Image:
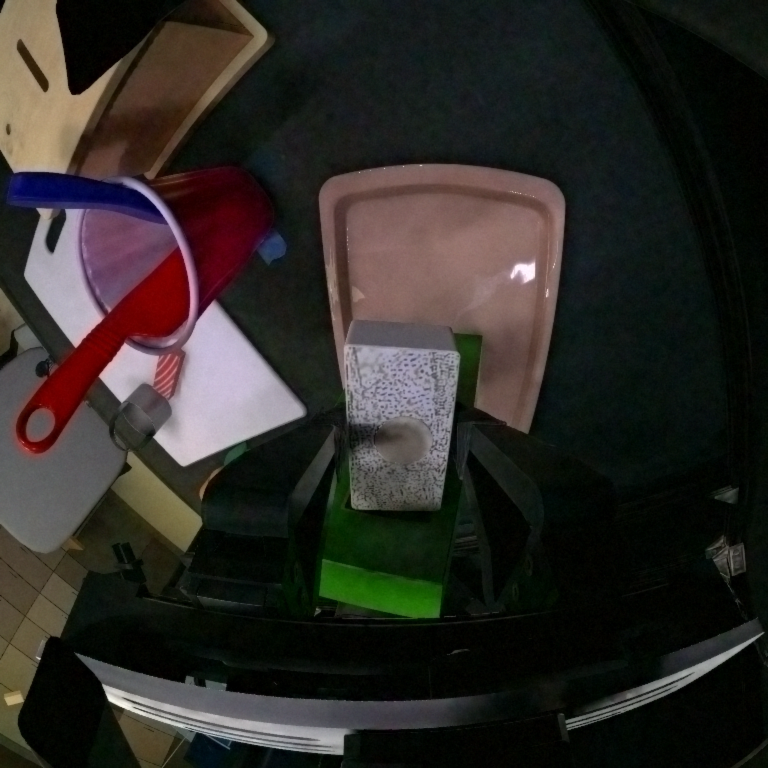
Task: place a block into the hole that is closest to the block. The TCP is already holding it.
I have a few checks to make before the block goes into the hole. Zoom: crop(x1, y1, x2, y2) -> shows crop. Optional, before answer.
crop(280, 290, 610, 620)
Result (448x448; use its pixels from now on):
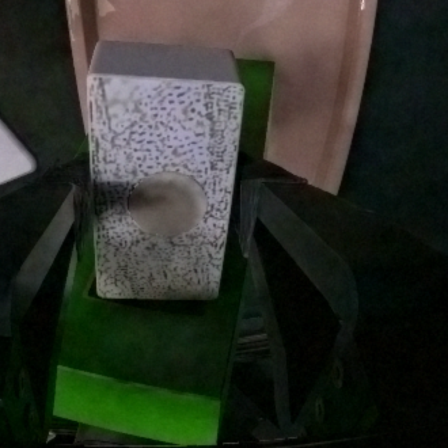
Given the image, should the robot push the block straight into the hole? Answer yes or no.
No. Tilt the block's back end 6° left and 7° toward the camera, pivoting on its leading end. Roll it 14° clockwise, as seen from its back end. Shift the block 1.7 mm left and 0.7 mm away from the camera. Then push it straight in.
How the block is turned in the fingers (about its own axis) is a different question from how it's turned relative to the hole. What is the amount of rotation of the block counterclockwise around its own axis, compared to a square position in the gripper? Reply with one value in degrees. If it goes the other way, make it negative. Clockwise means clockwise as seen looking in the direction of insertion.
-2
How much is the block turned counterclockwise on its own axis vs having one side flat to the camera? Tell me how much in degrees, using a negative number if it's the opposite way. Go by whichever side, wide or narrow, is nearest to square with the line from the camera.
+1
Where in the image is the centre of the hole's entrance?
[152, 279]
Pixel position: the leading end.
[157, 274]
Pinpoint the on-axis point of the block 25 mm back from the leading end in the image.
[160, 213]
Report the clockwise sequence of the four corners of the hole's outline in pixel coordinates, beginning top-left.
[108, 243], [216, 259], [203, 318], [86, 297]
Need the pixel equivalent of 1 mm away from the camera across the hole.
2.5
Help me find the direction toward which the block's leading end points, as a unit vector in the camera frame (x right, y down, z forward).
[-0.01, 0.86, 0.50]
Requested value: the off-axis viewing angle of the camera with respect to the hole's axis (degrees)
37
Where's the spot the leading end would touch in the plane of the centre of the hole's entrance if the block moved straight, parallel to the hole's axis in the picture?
[158, 280]
